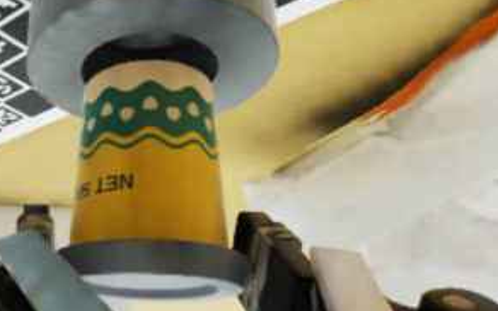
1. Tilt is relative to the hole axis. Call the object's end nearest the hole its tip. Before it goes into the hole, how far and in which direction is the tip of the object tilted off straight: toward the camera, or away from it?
4° toward the camera
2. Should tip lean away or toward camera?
away
